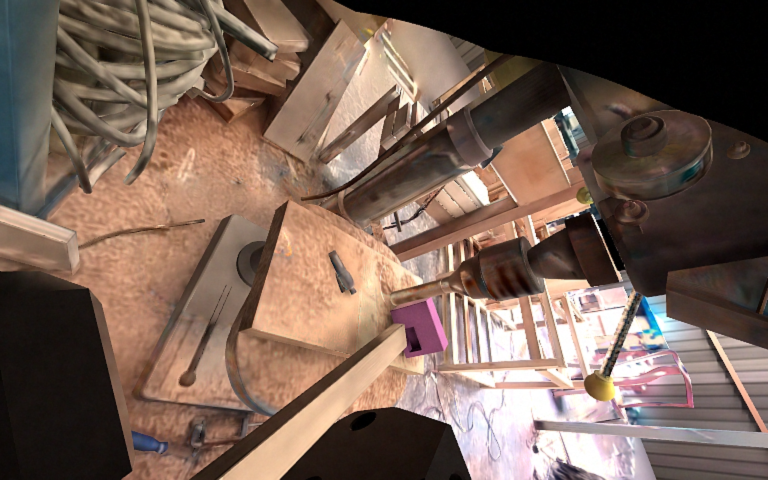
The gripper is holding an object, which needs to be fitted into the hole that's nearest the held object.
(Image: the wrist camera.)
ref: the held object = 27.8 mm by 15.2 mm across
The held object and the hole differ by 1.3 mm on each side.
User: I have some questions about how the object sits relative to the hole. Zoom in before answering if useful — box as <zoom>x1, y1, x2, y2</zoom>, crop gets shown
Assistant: <zoom>350, 290, 450, 390</zoom>
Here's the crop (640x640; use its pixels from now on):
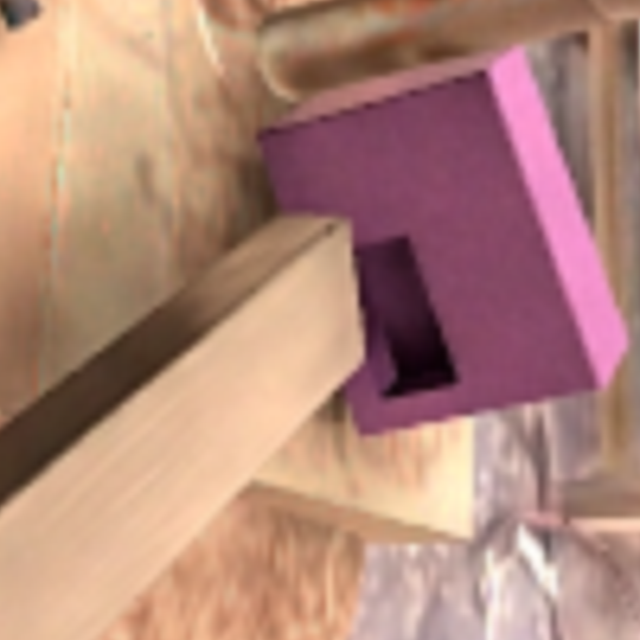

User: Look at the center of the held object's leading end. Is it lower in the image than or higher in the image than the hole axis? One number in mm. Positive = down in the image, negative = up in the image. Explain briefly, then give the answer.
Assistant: Leading end at [321, 286], hole at [393, 318]
Gap along the axis ≈ 18.6 mm
Pushed straight in, it lands at [355, 254]
Its miss has a component of 56.7 px up in the image
Scale that way ≈ 4.88 px/mm
Offset = 56.7 / 4.88 = 11.6 mm
So: -11.6

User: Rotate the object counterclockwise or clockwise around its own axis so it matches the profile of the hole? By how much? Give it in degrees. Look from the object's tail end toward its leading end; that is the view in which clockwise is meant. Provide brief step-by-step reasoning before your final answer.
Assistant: Across its leading end, its midline runs from [312, 214] to [330, 358]
Matched to the hole, that would run from [297, 216] to [345, 356]
So it's rolled about 13° clockwise
So: 13° counterclockwise

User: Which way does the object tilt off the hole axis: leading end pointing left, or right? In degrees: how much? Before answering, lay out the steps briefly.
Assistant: Leading end at [321, 286]
50 mm back along its center line: [208, 388]
If it were straight, that would be at [212, 388]
The difference has a component of 4.5 px left
At about 5.5 px/mm, that's 4.5 / 5.5 = 0.8 mm
Its tail end leans asin(0.8 / 50) = 1° that way, so its leading end points right
So: 1° right
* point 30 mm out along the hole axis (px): [341, 375]
